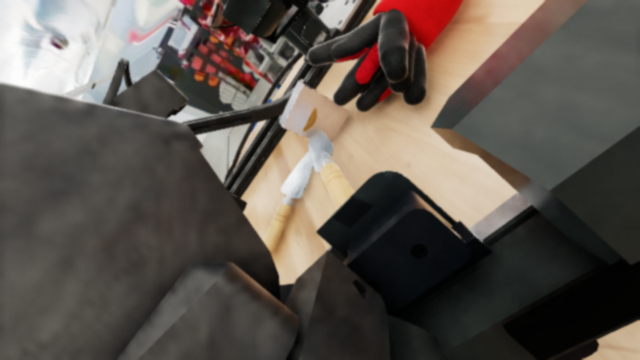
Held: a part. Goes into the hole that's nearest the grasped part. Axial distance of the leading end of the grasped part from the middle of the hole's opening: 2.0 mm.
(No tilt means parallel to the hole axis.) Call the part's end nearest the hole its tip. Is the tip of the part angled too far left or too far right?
Too far right

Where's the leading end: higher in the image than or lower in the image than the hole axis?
lower

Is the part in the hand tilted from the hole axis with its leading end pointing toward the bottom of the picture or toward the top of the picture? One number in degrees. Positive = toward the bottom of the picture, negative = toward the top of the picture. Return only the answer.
0
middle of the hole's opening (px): (311, 121)
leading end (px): (311, 131)
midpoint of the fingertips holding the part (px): (361, 227)
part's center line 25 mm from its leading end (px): (316, 141)
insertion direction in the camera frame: [-0.32, -0.56, 0.76]
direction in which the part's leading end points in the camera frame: [-0.25, -0.58, 0.78]
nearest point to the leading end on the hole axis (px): (312, 121)
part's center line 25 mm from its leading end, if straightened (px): (317, 140)
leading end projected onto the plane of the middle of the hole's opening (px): (310, 131)
